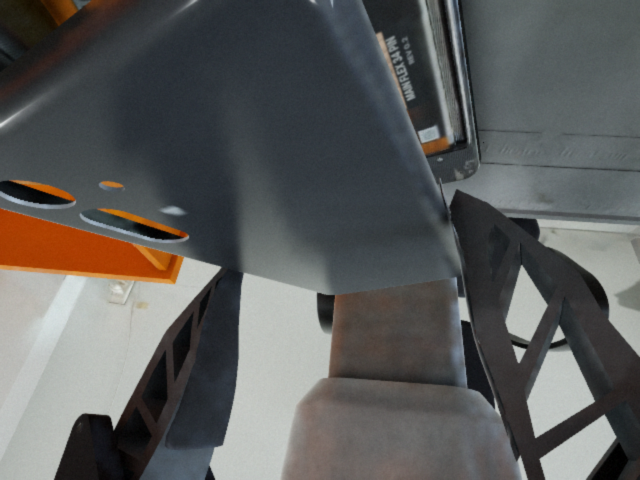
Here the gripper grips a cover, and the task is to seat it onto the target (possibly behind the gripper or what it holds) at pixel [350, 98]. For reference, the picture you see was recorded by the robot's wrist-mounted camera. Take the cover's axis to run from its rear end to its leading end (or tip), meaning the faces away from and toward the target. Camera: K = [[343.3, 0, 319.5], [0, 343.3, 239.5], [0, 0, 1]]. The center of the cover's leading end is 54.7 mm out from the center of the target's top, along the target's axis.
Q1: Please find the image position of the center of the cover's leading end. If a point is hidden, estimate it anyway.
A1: (323, 233)
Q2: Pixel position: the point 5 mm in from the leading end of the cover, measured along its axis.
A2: (324, 247)
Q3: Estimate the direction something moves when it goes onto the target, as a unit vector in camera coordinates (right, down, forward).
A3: [0.10, -0.86, 0.50]
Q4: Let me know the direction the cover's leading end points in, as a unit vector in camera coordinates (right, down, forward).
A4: [-0.07, -0.95, 0.31]
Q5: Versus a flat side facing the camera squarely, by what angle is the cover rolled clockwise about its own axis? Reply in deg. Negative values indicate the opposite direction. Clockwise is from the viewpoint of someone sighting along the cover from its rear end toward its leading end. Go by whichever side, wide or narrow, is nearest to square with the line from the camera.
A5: -25
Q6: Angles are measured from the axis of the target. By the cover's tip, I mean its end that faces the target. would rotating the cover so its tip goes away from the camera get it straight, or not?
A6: yes
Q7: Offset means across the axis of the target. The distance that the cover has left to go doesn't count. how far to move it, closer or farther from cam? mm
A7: closer, 10 mm
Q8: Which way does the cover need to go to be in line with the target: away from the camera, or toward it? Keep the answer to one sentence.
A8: It needs to go toward the camera.
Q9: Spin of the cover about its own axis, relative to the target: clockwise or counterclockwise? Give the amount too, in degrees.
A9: 0 degrees
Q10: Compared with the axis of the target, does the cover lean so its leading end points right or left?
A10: Left
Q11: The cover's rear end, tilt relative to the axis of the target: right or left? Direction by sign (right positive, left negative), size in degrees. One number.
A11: 10
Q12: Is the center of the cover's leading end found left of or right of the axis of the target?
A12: Left
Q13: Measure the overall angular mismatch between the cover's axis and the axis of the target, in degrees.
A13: 15
